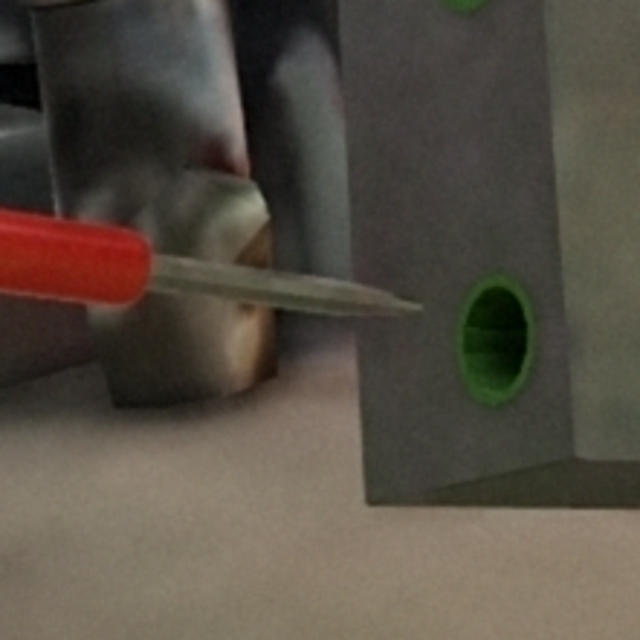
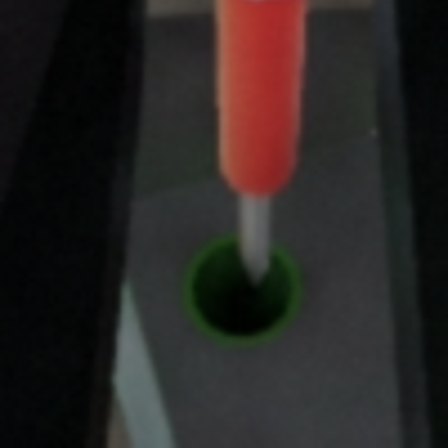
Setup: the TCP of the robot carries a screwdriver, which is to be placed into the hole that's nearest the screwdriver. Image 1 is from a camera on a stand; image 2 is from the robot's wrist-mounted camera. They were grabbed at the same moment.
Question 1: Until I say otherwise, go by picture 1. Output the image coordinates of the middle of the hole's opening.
[495, 339]
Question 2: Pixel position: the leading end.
[417, 308]
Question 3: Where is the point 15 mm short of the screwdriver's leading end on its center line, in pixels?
[227, 282]
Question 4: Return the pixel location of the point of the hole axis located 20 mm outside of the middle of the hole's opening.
[241, 325]
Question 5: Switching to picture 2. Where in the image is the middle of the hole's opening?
[242, 288]
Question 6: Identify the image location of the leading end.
[255, 278]
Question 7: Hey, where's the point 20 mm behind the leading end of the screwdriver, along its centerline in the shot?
[257, 175]
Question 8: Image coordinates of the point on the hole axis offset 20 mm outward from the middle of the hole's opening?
[249, 173]
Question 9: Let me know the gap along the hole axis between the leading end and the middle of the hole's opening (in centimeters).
0.61 cm
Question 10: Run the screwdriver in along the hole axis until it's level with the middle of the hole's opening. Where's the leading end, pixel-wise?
[252, 311]
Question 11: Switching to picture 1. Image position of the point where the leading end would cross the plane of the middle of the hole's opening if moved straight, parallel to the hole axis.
[491, 313]
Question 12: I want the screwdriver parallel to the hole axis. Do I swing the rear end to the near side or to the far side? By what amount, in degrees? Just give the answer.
Far side, 1°
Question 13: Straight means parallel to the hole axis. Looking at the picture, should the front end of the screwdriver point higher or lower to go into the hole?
higher
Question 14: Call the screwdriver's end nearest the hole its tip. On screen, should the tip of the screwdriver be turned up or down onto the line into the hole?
up
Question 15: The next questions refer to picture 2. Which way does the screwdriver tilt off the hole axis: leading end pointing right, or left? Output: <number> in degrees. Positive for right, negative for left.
1
